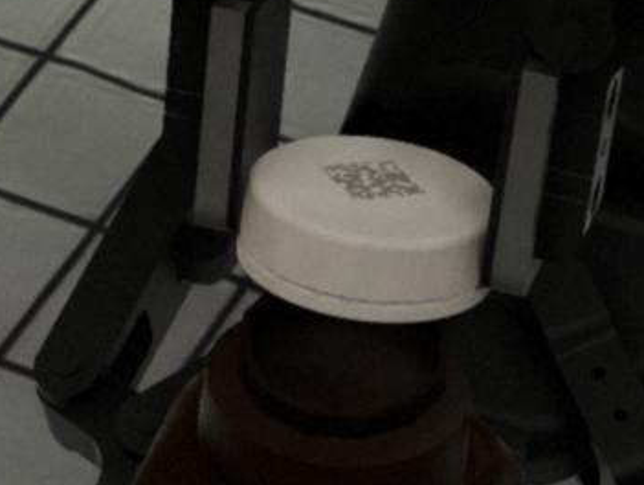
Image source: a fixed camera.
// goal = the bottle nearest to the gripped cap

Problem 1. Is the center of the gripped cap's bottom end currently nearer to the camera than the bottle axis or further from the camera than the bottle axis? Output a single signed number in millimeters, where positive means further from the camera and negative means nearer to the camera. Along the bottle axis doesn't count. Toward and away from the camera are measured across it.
-2
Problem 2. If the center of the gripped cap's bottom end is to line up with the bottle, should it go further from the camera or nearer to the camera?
Further
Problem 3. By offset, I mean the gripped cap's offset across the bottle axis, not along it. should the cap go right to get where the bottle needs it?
no
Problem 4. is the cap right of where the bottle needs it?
yes
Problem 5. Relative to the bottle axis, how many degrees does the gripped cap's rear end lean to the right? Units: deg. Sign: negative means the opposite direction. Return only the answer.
4
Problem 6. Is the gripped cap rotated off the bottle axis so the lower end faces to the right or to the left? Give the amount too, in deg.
Left, 4°
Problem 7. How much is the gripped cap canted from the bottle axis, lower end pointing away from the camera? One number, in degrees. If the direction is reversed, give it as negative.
-17
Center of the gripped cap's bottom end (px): (364, 263)
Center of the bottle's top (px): (344, 340)
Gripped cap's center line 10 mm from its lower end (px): (372, 203)
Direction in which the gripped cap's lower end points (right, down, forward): [-0.12, 0.90, 0.43]
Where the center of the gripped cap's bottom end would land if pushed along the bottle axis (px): (358, 350)
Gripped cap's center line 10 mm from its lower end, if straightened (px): (367, 214)
